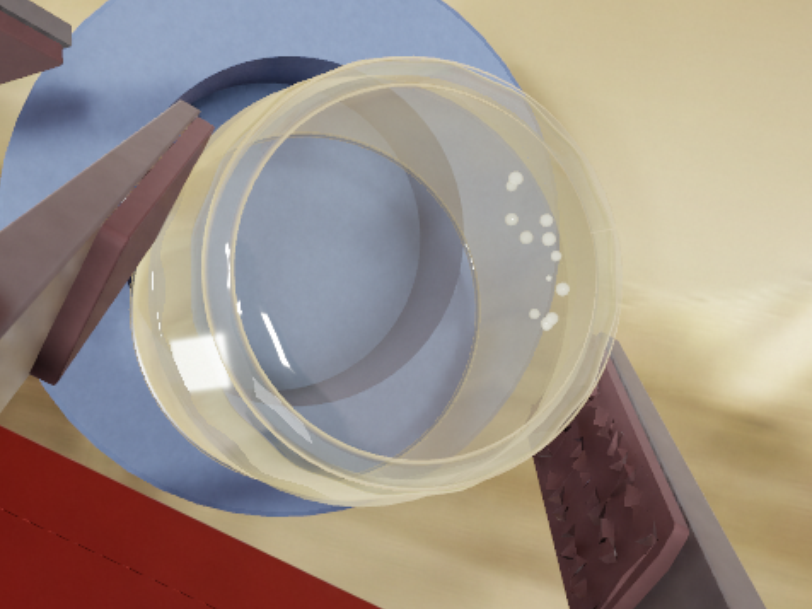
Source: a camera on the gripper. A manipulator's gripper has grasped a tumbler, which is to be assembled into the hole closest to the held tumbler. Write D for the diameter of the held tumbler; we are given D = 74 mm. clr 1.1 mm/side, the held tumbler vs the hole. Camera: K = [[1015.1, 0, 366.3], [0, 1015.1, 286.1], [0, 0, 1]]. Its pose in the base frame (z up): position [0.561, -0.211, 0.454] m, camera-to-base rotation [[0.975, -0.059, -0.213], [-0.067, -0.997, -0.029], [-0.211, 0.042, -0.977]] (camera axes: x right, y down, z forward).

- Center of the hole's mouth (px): [299, 231]
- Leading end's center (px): [311, 306]
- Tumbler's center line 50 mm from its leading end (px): [365, 289]
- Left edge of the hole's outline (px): [119, 229]
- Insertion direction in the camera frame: [-0.26, -0.01, 0.96]
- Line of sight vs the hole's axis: 12°
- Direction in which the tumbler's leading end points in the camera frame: [-0.23, 0.08, 0.97]
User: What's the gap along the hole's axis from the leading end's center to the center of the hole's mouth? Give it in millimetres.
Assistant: Hard to tell when looking along the axis: roughly 0 to 20 mm. A side view would help.
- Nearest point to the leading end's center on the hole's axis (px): [309, 229]
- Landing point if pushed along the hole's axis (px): [301, 305]
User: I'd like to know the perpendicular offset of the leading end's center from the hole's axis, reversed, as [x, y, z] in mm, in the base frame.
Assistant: [0.5, 16.1, -0.3]
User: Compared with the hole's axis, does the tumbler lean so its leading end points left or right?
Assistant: Right
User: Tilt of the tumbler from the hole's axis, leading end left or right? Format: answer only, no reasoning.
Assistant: Right
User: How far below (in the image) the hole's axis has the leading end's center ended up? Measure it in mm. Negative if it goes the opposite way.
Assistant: +16.1
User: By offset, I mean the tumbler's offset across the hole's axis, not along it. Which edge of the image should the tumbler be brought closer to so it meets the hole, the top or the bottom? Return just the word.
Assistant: top
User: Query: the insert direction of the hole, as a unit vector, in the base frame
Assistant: [-0.46, 0.00, -0.89]
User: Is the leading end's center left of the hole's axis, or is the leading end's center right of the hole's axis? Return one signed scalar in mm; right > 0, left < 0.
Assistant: +0.5
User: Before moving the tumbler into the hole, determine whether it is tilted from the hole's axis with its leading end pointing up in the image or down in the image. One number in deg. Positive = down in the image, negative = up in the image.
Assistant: +5
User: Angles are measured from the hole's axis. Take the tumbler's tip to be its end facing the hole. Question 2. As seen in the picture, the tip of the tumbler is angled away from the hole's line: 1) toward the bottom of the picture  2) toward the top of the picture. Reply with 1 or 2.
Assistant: 1
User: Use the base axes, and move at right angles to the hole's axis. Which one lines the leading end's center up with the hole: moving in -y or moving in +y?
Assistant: +y
